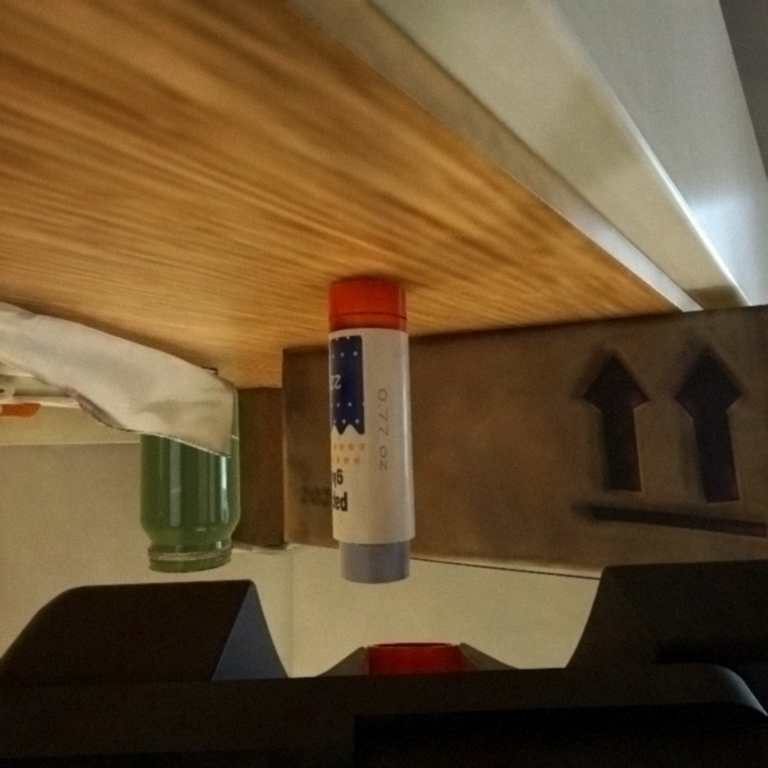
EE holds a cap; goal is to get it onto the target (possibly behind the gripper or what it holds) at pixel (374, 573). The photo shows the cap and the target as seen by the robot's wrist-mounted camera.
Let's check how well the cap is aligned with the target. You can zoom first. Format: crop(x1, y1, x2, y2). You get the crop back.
crop(280, 530, 500, 750)
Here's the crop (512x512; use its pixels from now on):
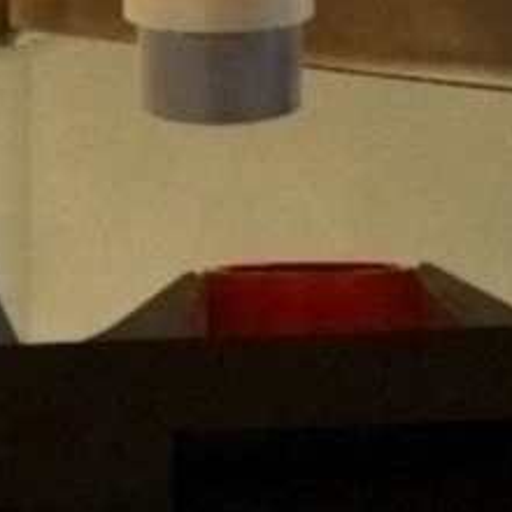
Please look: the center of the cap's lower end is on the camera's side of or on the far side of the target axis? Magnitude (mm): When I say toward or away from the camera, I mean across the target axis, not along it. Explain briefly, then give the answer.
Leading end at (307, 267), target at (221, 100)
Gap along the axis ≈ 18.7 mm
Pushed straight on, it lands at (305, 114)
Its miss has a component of 14.3 px towards the camera
Scale that way ≈ 2.2 px/mm
Offset = 14.3 / 2.2 = 6.5 mm
Answer: Camera's side, 6.5 mm
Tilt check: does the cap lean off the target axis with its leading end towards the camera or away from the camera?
Away
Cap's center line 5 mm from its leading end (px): (309, 312)
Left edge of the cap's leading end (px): (200, 269)
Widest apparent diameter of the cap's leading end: 213 px
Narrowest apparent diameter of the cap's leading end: 11 px
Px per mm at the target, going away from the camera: 2.1
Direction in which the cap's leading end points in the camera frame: [-0.01, -0.91, 0.41]
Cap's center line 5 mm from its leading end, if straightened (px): (308, 308)
